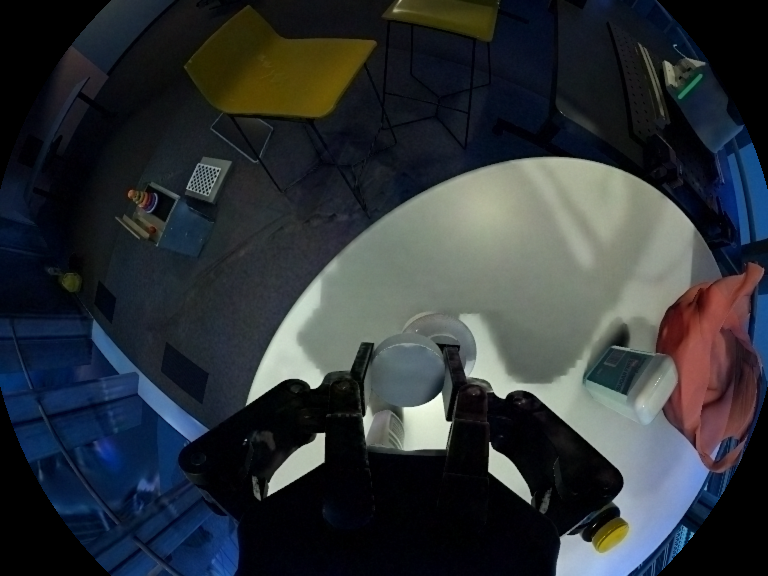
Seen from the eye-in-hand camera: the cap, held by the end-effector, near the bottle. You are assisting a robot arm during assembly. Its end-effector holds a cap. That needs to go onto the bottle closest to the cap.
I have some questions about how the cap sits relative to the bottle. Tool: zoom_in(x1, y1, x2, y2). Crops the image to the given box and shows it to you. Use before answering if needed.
zoom_in(320, 280, 540, 500)
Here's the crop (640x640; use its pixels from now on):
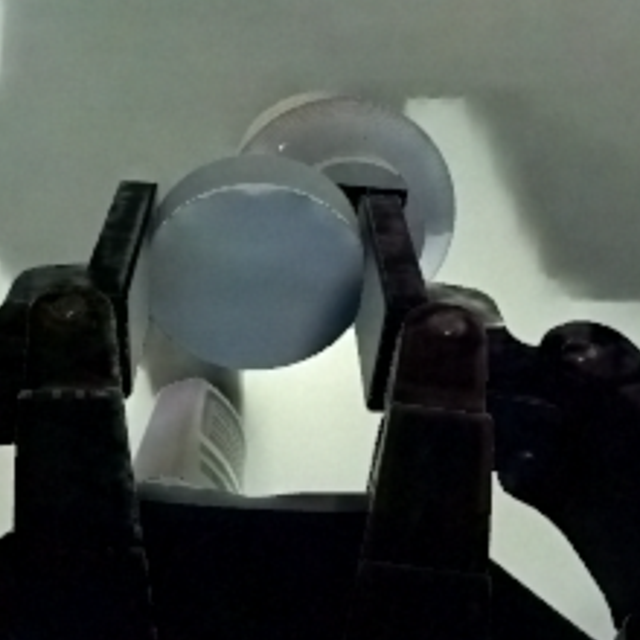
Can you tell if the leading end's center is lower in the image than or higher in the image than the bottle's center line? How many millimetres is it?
higher, 0.7 mm
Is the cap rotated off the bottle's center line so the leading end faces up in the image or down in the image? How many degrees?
up, 19°
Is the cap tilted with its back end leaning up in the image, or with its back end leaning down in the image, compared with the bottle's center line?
down
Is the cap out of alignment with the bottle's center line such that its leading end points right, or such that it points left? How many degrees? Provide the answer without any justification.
0°
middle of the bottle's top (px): (351, 236)
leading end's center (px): (255, 249)
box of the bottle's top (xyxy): [275, 161, 425, 308]
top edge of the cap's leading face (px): (255, 153)
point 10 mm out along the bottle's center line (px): (357, 246)
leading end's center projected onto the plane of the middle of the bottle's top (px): (255, 233)
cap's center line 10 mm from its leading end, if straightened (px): (254, 262)
